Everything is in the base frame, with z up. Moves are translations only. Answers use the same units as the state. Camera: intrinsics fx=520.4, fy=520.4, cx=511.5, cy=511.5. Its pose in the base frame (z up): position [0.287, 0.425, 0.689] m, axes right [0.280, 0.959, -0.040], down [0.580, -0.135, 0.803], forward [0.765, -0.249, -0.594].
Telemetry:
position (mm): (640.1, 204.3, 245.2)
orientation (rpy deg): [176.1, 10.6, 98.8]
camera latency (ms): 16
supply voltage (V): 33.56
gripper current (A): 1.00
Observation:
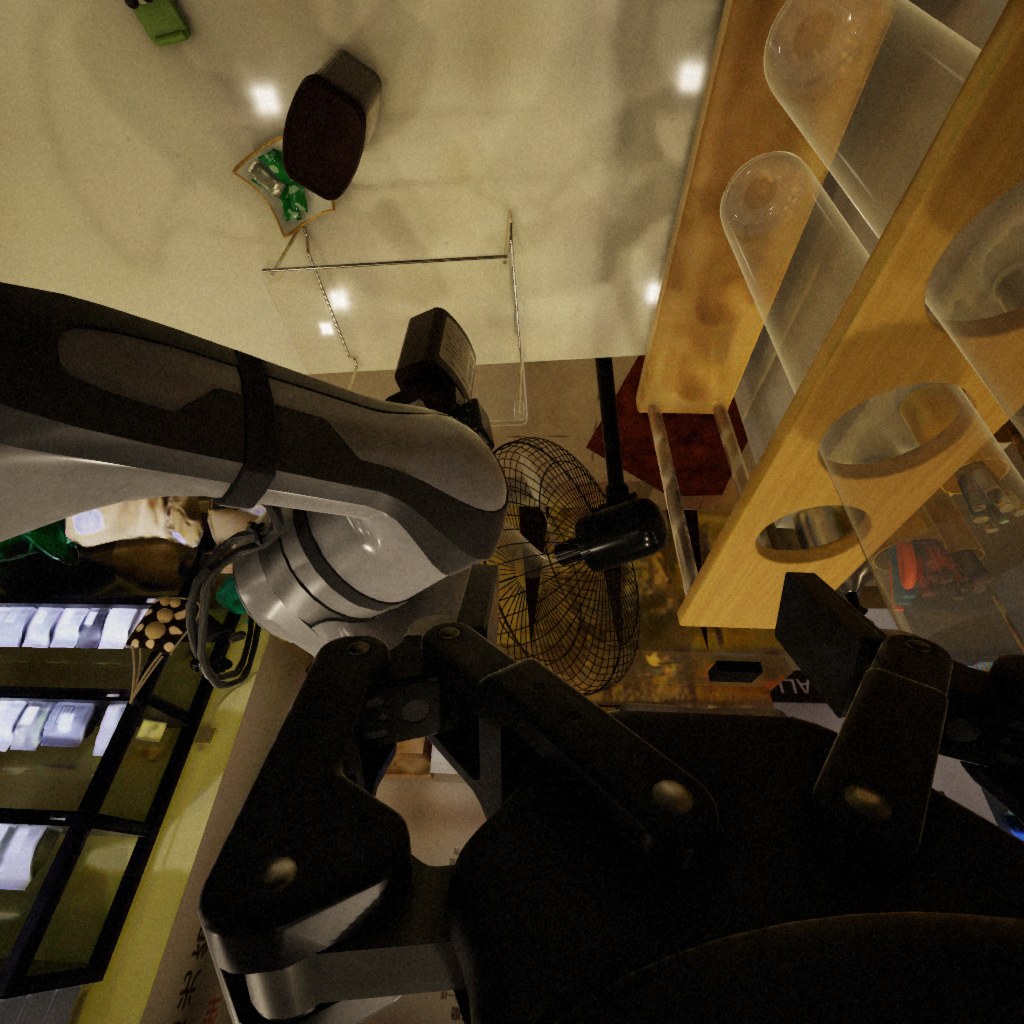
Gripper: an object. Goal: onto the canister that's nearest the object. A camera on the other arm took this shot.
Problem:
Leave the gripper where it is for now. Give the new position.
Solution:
(640.1, 204.3, 245.2)
